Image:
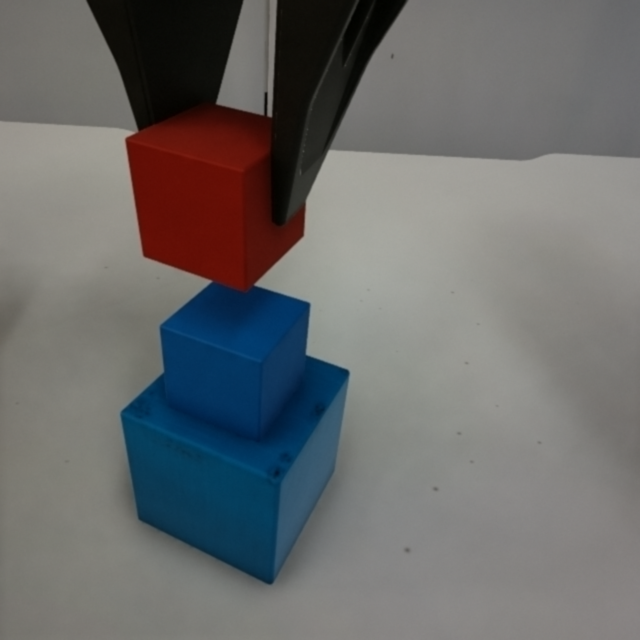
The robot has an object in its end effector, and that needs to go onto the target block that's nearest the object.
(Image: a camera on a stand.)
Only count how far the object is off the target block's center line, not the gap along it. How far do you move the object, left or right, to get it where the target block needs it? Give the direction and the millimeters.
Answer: 3 mm right
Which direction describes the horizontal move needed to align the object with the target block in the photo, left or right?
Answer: Right
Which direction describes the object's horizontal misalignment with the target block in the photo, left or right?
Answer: Left
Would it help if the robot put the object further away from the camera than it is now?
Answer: No
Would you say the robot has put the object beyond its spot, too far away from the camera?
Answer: Yes
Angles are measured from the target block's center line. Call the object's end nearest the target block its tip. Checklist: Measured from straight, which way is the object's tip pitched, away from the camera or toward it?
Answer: The tip is pitched 4° away from the camera.
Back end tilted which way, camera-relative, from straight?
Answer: Toward the camera.
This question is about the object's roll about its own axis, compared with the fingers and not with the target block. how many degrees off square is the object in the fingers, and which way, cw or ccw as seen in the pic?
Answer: 2° cw
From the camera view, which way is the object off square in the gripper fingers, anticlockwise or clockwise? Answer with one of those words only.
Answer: clockwise
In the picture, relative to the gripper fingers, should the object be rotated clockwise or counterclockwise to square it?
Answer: It should be rotated counterclockwise.
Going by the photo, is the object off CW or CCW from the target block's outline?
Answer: It's off 2° CW.
